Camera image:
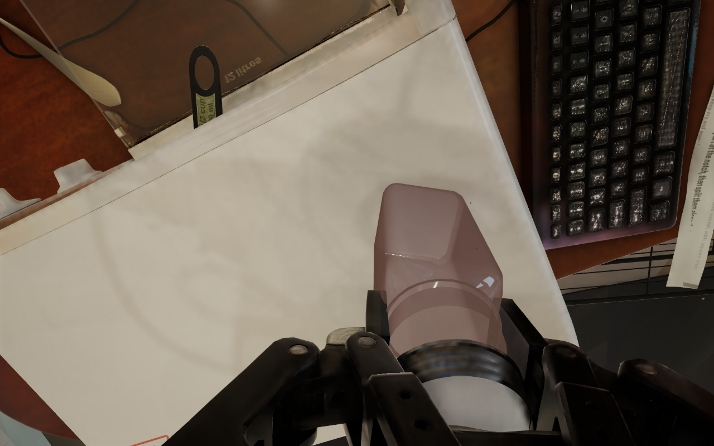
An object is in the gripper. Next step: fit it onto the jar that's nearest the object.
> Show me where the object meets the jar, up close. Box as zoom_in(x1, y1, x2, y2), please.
zoom_in(390, 236, 600, 446)
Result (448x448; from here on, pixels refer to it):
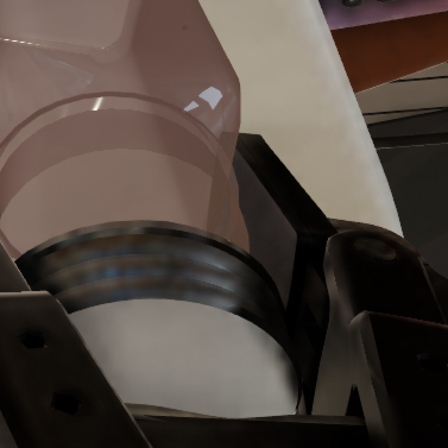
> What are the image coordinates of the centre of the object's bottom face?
[128, 328]
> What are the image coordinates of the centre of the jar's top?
[119, 257]
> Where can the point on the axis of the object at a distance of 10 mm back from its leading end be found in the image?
[137, 388]
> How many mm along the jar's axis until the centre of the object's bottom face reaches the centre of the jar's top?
3 mm
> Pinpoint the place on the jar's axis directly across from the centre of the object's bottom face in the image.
[122, 272]
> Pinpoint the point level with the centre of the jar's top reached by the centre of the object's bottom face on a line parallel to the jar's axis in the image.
[126, 312]
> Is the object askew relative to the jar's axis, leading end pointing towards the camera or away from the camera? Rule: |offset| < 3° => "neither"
towards
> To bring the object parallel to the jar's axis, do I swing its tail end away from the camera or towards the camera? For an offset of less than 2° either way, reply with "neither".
towards
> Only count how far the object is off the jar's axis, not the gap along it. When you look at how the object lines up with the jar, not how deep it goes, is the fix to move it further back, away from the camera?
No
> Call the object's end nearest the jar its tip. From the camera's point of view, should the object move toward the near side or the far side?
Toward the near side.
